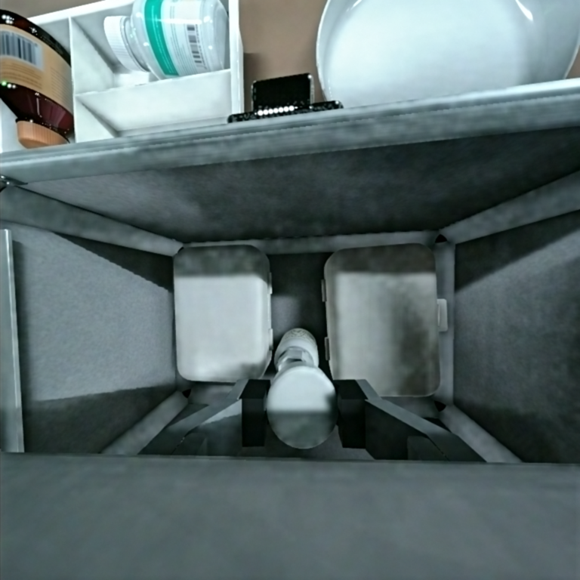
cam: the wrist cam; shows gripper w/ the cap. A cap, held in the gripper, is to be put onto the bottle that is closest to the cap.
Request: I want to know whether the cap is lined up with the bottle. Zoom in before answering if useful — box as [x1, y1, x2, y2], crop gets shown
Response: [250, 320, 380, 450]
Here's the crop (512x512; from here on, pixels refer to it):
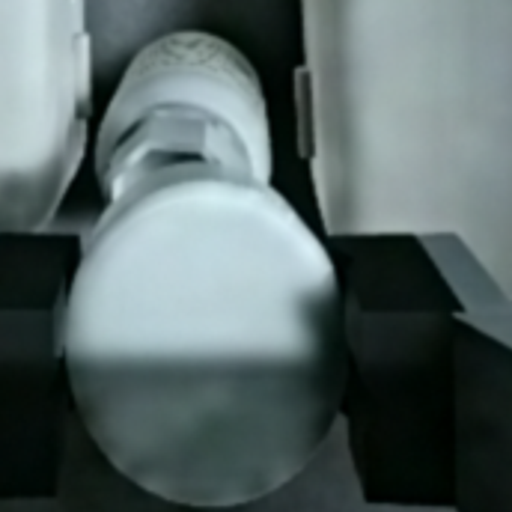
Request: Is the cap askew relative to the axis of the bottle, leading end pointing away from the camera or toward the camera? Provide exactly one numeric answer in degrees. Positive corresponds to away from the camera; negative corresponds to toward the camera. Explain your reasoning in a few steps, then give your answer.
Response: Leading end at (200, 290)
10 mm back along its center line: (205, 322)
If it were straight, that would be at (195, 349)
The difference has a component of 25.3 px toward the camera
At about 9.05 px/mm, that's 25.3 / 9.05 = 2.8 mm
Its back end leans asin(2.8 / 10) = 16° that way, so its leading end points away from the camera
Answer: +16
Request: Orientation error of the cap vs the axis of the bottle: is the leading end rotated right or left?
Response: Left
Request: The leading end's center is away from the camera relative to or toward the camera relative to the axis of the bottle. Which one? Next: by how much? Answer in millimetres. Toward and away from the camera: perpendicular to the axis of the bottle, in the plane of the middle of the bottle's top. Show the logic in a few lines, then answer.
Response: Leading end at (200, 290), bottle at (173, 211)
Gap along the axis ≈ 25.9 mm
Pushed straight on, it lands at (207, 189)
Its miss has a component of 28.1 px toward the camera
Scale that way ≈ 6.11 px/mm
Offset = 28.1 / 6.11 = 4.6 mm
Answer: Toward, 4.6 mm
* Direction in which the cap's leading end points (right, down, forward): [0.01, 0.24, 0.97]
